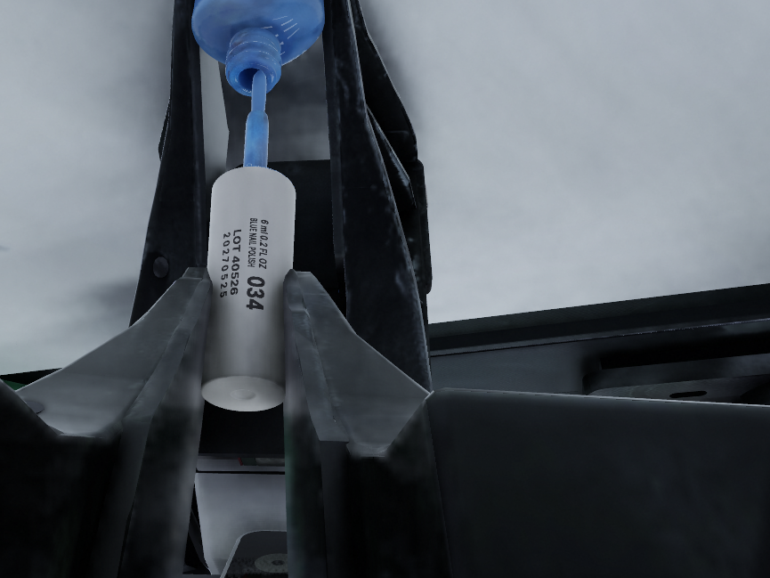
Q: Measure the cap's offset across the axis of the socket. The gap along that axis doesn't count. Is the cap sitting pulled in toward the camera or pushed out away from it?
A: Pulled in toward the camera, 2 mm.

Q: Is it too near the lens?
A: Yes

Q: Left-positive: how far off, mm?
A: -2 mm

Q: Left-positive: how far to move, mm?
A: 2 mm
